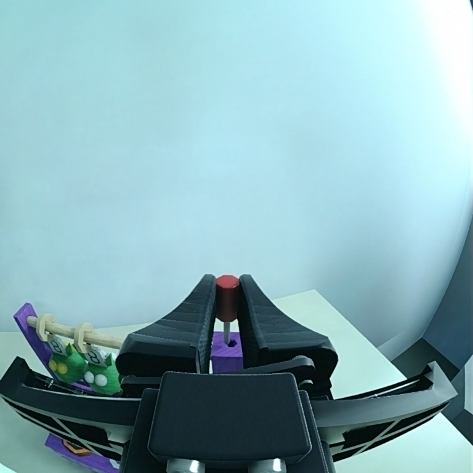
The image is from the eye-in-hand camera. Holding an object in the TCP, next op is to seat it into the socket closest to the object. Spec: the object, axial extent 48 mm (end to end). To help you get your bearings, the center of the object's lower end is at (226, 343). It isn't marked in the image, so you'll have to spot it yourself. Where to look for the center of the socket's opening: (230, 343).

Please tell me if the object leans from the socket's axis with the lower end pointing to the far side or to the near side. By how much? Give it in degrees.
1 deg to the near side
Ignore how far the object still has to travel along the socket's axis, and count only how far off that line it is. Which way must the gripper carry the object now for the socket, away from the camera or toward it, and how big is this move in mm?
Away from the camera, 2.8 mm.
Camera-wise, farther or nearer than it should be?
Nearer
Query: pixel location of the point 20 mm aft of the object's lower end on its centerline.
(226, 320)
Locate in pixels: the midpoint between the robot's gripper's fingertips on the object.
(227, 289)
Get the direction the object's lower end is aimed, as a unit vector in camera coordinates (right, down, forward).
[-0.04, 0.93, 0.37]
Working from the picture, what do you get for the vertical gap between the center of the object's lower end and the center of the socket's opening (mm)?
2.7
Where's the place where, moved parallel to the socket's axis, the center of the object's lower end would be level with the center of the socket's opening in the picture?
(226, 346)
